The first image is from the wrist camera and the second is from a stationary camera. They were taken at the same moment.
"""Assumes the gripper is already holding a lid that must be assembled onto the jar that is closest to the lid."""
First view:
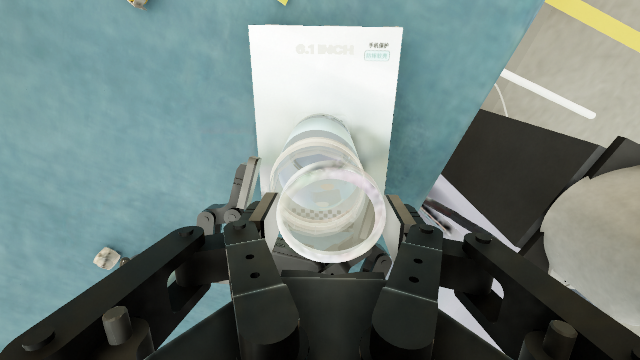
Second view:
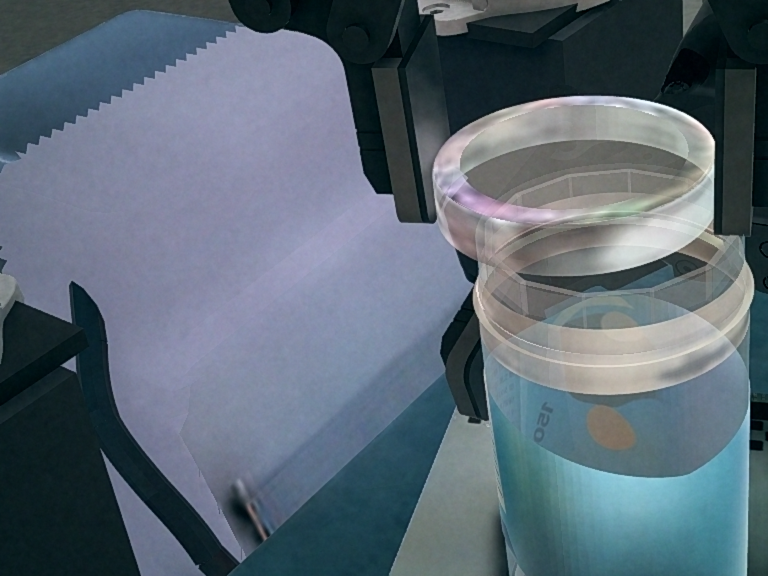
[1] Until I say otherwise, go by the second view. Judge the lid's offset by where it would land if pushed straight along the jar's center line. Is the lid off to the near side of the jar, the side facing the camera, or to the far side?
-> far

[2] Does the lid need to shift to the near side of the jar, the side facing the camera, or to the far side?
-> near

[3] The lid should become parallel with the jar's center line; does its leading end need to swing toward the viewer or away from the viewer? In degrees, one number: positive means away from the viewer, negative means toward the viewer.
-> 0
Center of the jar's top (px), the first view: [316, 194]
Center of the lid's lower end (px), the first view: [330, 209]
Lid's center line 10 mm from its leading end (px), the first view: [331, 218]
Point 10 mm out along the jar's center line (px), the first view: [316, 203]
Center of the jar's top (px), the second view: [607, 229]
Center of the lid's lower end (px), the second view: [574, 202]
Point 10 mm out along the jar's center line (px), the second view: [605, 184]
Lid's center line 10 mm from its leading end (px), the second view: [572, 157]
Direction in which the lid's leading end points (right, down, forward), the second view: [0.13, 0.84, 0.53]
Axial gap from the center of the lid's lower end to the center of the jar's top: 0.15 cm
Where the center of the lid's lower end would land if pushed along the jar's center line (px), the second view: [575, 208]
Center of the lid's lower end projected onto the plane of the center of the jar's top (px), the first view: [330, 207]

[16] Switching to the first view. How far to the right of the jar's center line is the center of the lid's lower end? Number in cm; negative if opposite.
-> +0.76
